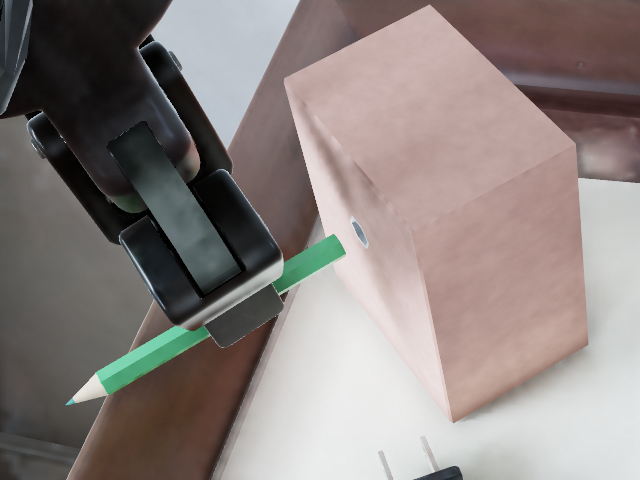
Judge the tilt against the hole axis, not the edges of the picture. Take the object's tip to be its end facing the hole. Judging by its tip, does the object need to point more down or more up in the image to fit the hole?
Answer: down
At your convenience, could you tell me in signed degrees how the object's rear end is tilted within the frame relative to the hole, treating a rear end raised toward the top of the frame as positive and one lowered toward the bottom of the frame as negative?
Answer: -2°
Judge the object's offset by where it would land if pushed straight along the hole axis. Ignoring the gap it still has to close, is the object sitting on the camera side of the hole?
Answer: No
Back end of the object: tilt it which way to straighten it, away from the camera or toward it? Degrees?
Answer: Toward the camera, 5°
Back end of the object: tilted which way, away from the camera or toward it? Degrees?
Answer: Away from the camera, 5°
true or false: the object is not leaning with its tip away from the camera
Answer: true
